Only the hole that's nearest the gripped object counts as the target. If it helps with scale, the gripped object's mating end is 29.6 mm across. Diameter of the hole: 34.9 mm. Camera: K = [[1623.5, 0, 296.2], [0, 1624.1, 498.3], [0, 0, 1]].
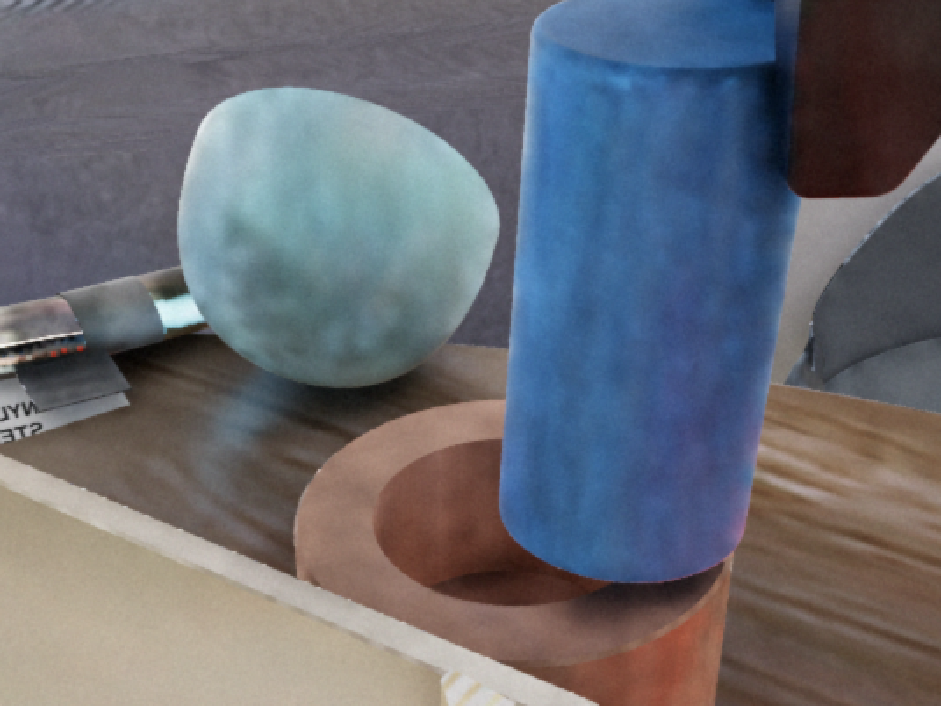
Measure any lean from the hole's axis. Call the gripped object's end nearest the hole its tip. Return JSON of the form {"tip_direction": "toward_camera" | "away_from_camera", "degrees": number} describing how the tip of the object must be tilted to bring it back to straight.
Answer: {"tip_direction": "away_from_camera", "degrees": 4}
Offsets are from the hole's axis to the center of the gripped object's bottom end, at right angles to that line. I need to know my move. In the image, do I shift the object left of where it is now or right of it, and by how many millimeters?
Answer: Left of it, 13.3 mm
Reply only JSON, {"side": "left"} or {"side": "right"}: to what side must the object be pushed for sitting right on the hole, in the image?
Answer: {"side": "left"}
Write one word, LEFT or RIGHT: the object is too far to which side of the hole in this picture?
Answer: RIGHT
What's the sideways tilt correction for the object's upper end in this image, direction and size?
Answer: Left, 2°
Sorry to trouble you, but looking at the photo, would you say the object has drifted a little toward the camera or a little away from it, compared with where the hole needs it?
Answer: toward
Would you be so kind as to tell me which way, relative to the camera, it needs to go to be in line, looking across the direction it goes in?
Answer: Away from the camera
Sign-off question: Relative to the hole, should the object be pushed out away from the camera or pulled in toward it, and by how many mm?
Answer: Out away from the camera, 3.8 mm
